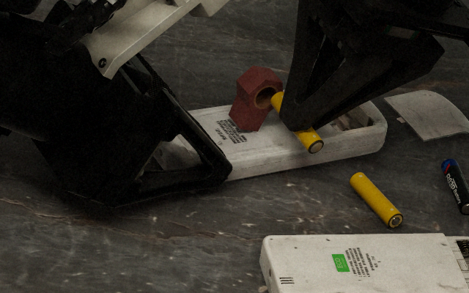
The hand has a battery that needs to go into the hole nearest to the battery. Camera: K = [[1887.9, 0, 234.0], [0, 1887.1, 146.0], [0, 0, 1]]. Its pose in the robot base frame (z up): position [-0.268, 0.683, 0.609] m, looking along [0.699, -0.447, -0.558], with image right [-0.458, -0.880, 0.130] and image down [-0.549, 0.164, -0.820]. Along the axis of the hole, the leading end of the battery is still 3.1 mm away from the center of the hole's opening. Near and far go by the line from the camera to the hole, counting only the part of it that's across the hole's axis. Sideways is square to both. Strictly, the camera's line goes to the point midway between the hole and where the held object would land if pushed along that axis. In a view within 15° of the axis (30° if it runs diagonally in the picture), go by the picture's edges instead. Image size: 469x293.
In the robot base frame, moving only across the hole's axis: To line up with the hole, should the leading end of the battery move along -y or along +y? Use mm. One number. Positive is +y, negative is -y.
4.9
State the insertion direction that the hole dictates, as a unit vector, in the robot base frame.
[1.00, 0.00, 0.00]
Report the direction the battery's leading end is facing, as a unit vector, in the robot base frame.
[0.98, 0.08, 0.18]
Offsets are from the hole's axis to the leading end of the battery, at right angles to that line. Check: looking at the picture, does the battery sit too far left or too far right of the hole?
Too far right
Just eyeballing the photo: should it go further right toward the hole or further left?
It should go further left.
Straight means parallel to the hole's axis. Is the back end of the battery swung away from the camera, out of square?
Yes
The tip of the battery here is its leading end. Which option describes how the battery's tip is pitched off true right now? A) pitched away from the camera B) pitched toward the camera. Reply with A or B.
B
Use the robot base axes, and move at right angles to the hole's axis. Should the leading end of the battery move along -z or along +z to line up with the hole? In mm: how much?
-z, 1.5 mm
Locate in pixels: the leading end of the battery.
[276, 96]
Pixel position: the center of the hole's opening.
[266, 97]
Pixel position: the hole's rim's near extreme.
[260, 90]
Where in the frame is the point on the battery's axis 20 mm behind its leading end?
[294, 120]
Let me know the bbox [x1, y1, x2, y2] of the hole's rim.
[255, 87, 276, 107]
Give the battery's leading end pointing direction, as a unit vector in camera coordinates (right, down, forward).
[-0.50, -0.67, 0.55]
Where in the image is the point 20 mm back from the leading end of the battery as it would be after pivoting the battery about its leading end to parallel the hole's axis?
[293, 115]
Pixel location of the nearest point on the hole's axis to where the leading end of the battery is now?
[268, 100]
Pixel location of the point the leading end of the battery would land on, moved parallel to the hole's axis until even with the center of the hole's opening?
[274, 93]
